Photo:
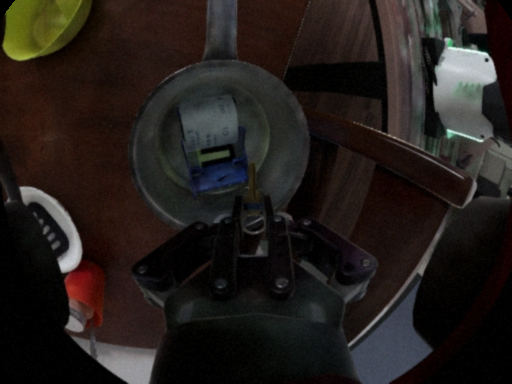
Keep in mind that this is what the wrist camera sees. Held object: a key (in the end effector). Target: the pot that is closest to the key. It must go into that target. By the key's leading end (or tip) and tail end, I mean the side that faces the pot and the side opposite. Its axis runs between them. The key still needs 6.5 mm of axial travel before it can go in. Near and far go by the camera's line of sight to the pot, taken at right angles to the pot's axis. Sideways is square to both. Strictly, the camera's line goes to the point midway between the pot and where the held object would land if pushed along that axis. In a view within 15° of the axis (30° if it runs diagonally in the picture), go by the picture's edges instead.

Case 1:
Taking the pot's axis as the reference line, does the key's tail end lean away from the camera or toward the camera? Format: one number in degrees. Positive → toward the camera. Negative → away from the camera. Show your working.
Leading end at (252, 210)
10 mm back along its center line: (252, 216)
If it were straight, that would be at (256, 216)
The difference has a component of 1.4 px toward the camera
At about 0.94 px/mm, that's 1.4 / 0.94 = 1.5 mm
Its tail end leans asin(1.5 / 10) = 9° that way, so its leading end points away from the camera
Final answer: 9
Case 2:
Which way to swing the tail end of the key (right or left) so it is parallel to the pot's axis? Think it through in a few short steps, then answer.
Leading end at (252, 210)
10 mm back along its center line: (252, 216)
If it were straight, that would be at (256, 216)
The difference has a component of 3.0 px left
At about 1.18 px/mm, that's 3.0 / 1.18 = 2.5 mm
Its tail end leans asin(2.5 / 10) = 14° that way, so its leading end points right
Final answer: right
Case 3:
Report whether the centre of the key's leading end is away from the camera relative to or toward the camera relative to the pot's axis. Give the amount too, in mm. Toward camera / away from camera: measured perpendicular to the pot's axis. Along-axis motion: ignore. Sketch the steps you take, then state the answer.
Leading end at (252, 210), pot at (224, 158)
Gap along the axis ≈ 6.5 mm
Pushed straight in, it lands at (250, 207)
Its miss has a component of 55.2 px away from the camera
Scale that way ≈ 1.05 px/mm
Offset = 55.2 / 1.05 = 52.6 mm
Final answer: away, 52.6 mm
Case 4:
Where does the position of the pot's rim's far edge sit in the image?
(261, 221)
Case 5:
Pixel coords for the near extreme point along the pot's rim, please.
(177, 75)
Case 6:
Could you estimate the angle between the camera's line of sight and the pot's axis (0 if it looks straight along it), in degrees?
19 degrees
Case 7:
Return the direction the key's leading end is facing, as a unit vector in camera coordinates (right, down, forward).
[-0.01, -0.43, 0.90]
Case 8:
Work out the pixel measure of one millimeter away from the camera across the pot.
1.2
